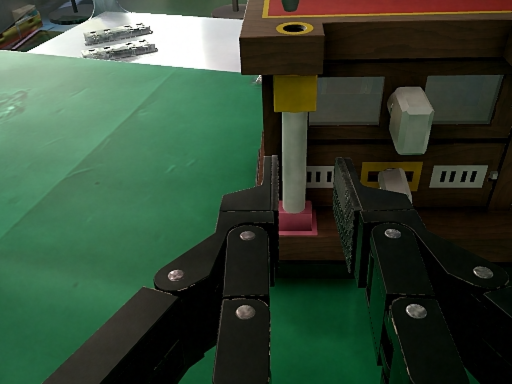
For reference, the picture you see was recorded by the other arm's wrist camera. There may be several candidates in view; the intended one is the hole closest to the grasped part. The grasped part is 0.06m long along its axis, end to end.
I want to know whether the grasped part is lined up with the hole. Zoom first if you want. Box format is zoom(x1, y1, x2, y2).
zoom(240, 0, 340, 100)
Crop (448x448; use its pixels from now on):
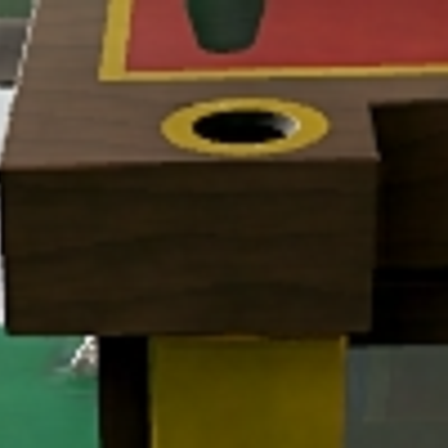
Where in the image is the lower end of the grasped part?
(226, 49)
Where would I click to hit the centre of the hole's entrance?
(244, 126)
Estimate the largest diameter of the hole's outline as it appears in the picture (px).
93
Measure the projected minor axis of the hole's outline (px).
31
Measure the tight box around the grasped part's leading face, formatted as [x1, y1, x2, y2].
[192, 42, 260, 55]
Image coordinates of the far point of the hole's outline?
(244, 110)
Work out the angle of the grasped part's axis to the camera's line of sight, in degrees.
80.2
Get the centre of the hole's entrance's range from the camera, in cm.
17.8 cm
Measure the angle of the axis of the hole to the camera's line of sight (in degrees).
71.5
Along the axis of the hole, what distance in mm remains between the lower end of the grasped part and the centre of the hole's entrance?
8 mm
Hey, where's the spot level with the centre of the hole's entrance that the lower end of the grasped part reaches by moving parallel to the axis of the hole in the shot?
(225, 151)
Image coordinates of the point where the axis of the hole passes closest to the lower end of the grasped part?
(245, 25)
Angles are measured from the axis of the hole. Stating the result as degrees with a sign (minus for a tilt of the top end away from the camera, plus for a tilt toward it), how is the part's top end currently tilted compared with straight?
-6.8°
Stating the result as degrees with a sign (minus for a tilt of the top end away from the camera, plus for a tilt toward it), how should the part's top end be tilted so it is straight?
+6.8°
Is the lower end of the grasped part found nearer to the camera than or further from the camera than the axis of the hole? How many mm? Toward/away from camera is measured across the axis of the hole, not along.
6 mm nearer
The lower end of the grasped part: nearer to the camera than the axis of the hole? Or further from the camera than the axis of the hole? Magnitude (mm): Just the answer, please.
6 mm nearer
